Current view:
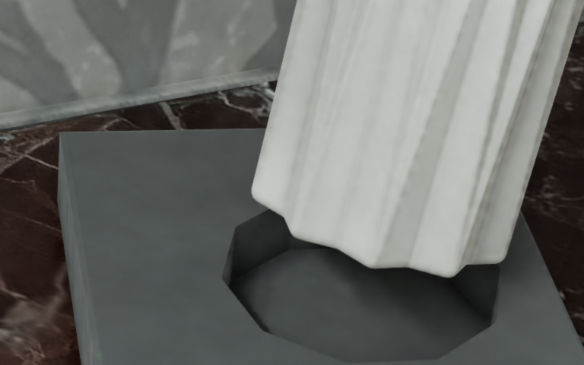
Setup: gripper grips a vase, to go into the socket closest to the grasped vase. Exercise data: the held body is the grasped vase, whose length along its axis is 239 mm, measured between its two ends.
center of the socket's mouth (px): x=363, y=273
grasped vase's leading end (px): x=378, y=217
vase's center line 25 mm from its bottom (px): x=398, y=144
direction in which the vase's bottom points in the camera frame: [-0.23, 0.90, 0.38]
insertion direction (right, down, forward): [-0.09, 0.82, 0.56]
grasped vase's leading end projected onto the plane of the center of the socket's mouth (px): x=371, y=264
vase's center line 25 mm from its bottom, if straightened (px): x=388, y=150
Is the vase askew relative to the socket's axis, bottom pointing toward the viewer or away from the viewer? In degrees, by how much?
12° toward
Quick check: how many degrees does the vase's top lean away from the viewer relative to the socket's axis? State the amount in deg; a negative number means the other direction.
+12
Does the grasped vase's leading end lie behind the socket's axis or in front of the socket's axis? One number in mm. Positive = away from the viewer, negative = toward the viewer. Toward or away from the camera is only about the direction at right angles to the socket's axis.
+5
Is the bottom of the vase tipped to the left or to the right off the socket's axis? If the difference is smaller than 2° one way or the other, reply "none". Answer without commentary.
left
